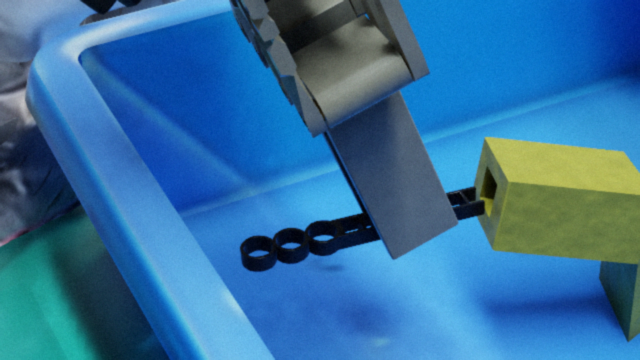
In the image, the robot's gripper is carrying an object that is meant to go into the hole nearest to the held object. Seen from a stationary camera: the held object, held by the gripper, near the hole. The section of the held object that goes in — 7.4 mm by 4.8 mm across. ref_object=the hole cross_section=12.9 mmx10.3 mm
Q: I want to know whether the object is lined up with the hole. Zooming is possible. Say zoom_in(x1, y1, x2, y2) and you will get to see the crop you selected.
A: zoom_in(410, 130, 540, 260)
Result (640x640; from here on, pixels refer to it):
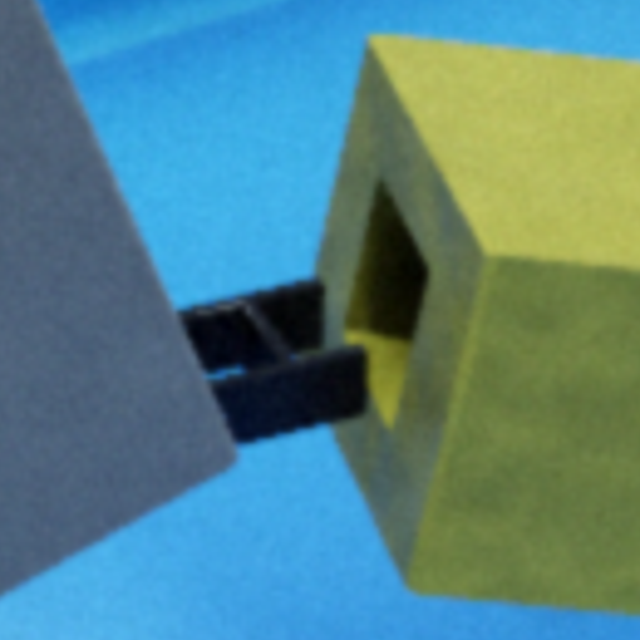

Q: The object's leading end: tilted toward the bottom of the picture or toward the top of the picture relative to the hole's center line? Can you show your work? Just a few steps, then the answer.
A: Leading end at [342, 345]
10 mm back along its center line: [177, 385]
If it were straight, that would be at [172, 328]
The difference has a component of 56.1 px toward the bottom of the picture
At about 17.73 px/mm, that's 56.1 / 17.73 = 3.2 mm
Its rear end leans asin(3.2 / 10) = 19° that way, so its leading end points toward the top of the picture
Answer: Up

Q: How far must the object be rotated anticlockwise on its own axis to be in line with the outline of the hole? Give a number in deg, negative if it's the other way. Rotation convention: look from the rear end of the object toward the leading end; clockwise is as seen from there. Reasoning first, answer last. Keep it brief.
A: Across its leading end, its midline runs from [341, 378] to [343, 312]
Matched to the hole, that would run from [344, 382] to [340, 308]
So it's rolled about 11° clockwise
Answer: 11

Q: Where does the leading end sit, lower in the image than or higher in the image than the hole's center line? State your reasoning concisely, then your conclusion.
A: Leading end at [342, 345], hole at [385, 302]
Gap along the axis ≈ 2.6 mm
Pushed straight in, it lands at [385, 349]
Its miss has a component of 47.0 px toward the bottom of the picture
Scale that way ≈ 17.6 px/mm
Offset = 47.0 / 17.6 = 2.7 mm
Answer: Lower
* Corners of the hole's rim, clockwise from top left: [379, 173], [430, 270], [391, 433], [341, 333]
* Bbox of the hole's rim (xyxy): [341, 173, 430, 433]
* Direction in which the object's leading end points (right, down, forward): [0.95, -0.22, 0.20]
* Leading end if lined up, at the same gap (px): [341, 297]
